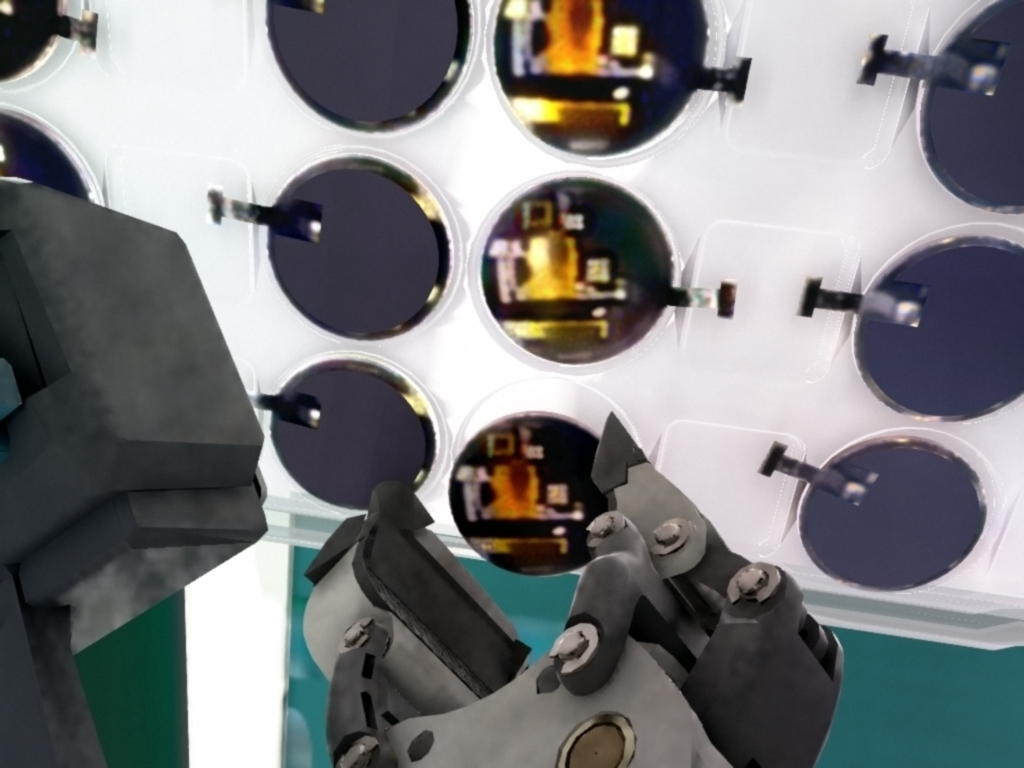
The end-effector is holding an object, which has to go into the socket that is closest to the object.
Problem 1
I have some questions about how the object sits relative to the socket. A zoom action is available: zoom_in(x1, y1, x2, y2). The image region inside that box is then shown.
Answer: zoom_in(350, 260, 770, 680)
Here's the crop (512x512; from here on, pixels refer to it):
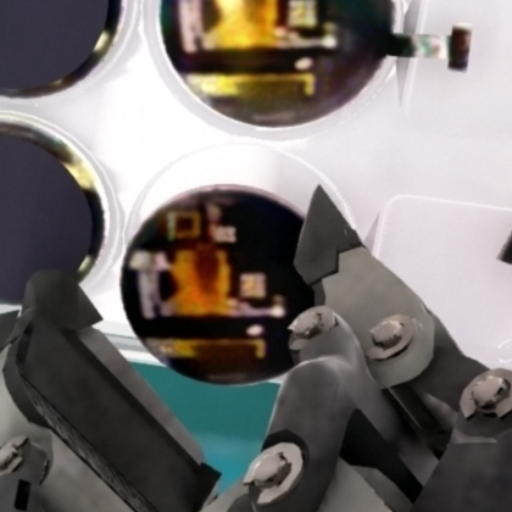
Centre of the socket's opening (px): (241, 250)
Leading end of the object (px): (228, 284)
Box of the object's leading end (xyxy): [121, 182, 338, 379]
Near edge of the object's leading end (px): (243, 183)
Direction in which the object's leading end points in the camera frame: [0.09, -0.32, 0.94]
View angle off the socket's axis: 30 degrees

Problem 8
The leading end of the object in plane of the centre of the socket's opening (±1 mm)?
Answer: No
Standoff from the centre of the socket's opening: 6 mm
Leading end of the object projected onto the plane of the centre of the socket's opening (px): (231, 269)
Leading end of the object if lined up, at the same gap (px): (239, 265)

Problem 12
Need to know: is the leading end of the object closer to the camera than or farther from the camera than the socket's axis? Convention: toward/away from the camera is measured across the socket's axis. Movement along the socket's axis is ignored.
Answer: Farther

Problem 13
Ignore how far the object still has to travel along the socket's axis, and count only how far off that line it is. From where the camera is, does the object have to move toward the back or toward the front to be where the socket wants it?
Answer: front

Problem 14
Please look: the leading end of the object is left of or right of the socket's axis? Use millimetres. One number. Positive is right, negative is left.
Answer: -2

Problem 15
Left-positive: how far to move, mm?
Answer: -2 mm

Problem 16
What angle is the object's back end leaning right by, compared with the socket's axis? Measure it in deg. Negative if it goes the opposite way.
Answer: 0

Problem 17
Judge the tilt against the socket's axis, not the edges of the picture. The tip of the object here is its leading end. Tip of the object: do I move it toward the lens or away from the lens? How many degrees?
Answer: Toward the lens, 5°

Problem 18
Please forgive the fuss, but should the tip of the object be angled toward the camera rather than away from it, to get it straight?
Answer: Yes
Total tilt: 5 degrees
